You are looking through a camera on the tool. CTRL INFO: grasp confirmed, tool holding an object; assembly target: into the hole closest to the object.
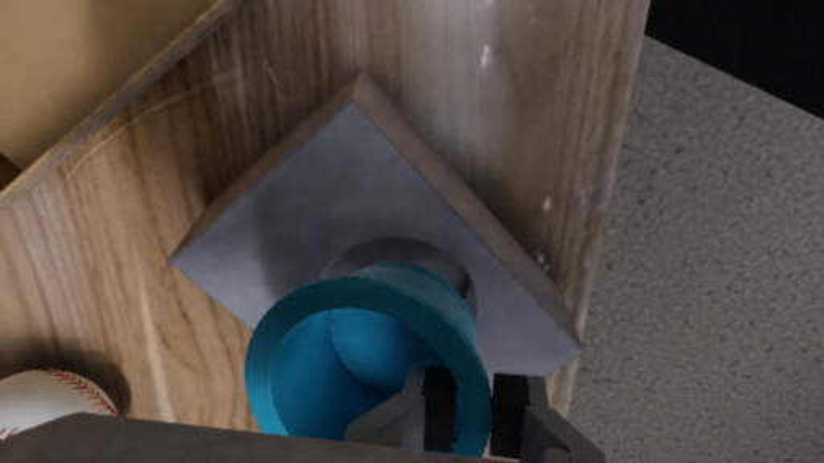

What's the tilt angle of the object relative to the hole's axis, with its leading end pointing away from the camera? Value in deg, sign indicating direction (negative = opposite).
9
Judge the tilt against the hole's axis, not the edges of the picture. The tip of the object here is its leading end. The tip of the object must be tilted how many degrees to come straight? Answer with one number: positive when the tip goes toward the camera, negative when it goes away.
+9°
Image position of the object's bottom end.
(400, 333)
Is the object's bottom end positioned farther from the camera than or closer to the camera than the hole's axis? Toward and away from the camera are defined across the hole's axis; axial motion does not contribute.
Closer
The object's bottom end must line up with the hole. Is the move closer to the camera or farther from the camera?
Farther
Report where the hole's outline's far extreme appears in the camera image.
(393, 373)
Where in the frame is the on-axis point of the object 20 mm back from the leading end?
(384, 361)
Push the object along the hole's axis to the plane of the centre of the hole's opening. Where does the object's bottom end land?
(401, 298)
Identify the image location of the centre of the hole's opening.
(394, 309)
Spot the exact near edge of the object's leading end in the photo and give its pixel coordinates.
(405, 262)
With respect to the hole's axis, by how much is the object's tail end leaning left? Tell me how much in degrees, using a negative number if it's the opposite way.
15
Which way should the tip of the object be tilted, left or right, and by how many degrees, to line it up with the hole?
Left, 15 degrees
